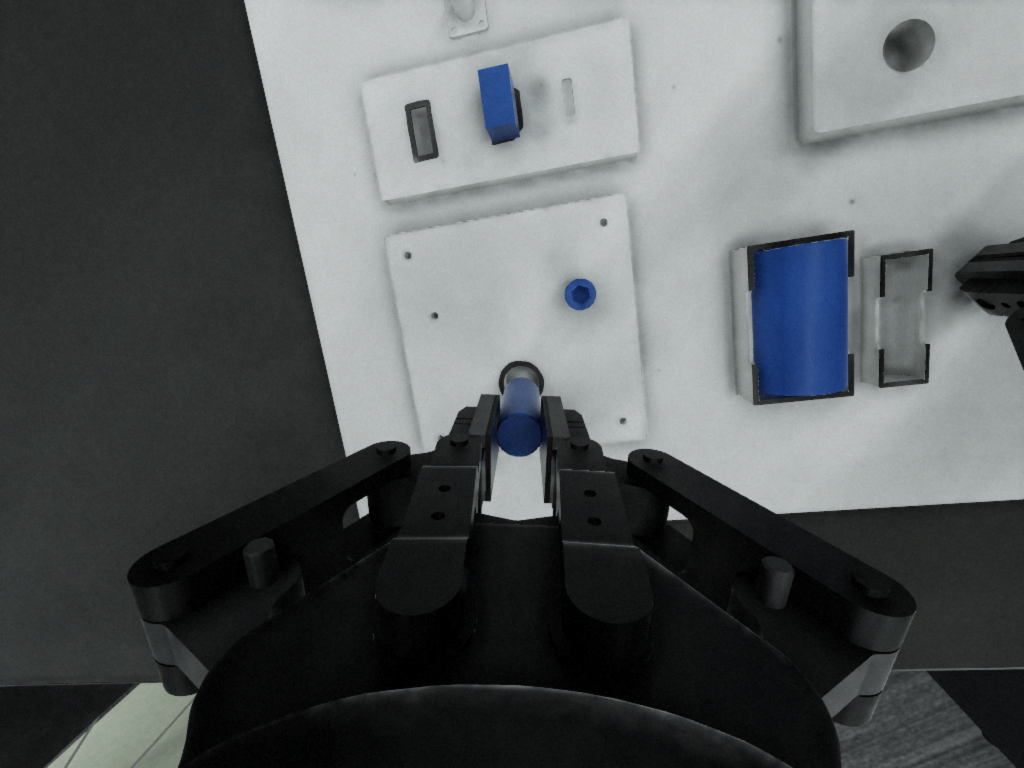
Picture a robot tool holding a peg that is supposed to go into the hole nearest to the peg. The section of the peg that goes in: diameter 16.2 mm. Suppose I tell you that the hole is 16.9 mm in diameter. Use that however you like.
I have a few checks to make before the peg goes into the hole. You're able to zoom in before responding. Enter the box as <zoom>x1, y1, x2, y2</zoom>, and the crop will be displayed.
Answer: <zoom>480, 350, 580, 450</zoom>
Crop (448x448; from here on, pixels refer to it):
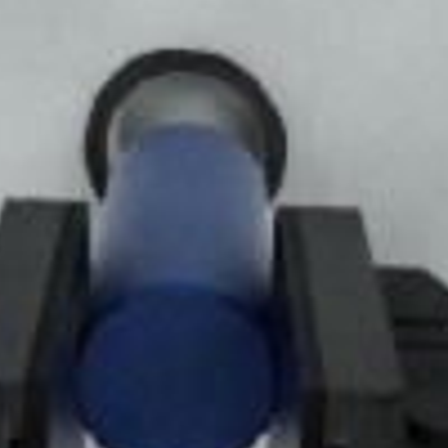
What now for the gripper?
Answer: Tilt the peg's back end 6 deg left and 3 deg up in the image, pivoting on its leading end. Shift the peg 1.6 mm left and 2.4 mm up in the image. Then slide it straight in.
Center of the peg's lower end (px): [186, 199]
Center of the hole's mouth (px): [185, 150]
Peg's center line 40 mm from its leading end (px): [177, 335]
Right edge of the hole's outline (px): [265, 152]
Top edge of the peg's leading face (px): [186, 121]
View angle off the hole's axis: 13 deg
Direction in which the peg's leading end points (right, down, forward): [0.04, -0.25, 0.97]
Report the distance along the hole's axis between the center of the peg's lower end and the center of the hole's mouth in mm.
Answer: Unclear when looking along the axis: probably 0 to 20 mm. A look from the side would help.
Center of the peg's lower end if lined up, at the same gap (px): [170, 175]
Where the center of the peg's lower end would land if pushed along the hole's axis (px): [199, 173]
